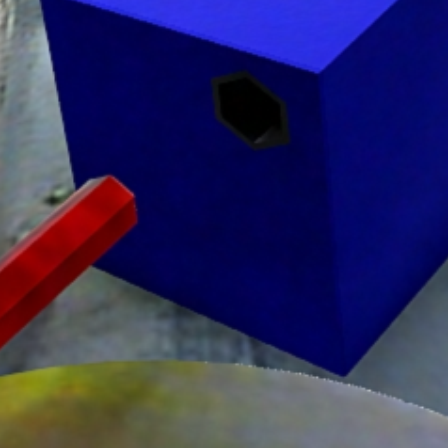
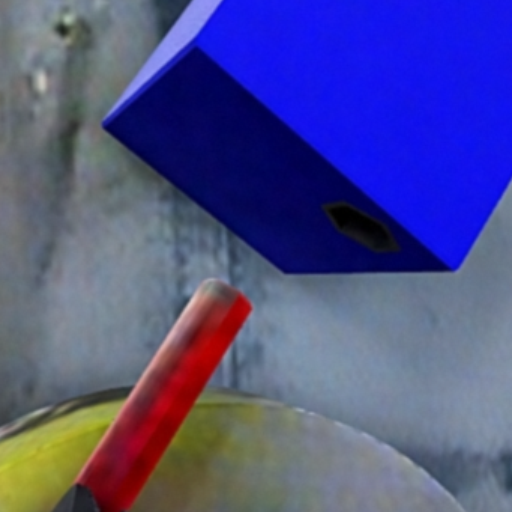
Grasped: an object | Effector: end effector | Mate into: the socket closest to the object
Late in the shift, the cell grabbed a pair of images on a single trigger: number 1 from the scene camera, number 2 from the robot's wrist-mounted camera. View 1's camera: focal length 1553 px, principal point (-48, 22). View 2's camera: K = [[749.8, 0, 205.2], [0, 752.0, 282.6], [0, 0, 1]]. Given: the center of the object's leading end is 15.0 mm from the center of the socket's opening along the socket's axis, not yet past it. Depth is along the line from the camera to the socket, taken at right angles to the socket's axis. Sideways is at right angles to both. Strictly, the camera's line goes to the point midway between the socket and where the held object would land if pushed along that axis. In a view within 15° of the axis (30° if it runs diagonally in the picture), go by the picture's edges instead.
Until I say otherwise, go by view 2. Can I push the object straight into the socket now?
Not yet. Shift the object 9.1 mm right and 1.7 mm towards the camera. Then slide it straight in.
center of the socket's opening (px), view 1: (249, 110)
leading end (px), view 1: (116, 198)
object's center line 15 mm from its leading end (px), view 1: (29, 275)
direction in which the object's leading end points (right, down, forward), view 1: [0.66, -0.48, 0.58]
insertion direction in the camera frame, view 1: [0.67, -0.49, 0.56]
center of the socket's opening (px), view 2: (360, 227)
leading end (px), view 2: (229, 290)
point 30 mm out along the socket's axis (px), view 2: (226, 440)
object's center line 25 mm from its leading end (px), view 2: (115, 473)
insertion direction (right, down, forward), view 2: [0.55, -0.81, 0.20]
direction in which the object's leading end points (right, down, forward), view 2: [0.53, -0.82, 0.21]
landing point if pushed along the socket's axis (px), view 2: (295, 192)
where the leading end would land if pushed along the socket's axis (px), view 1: (196, 126)
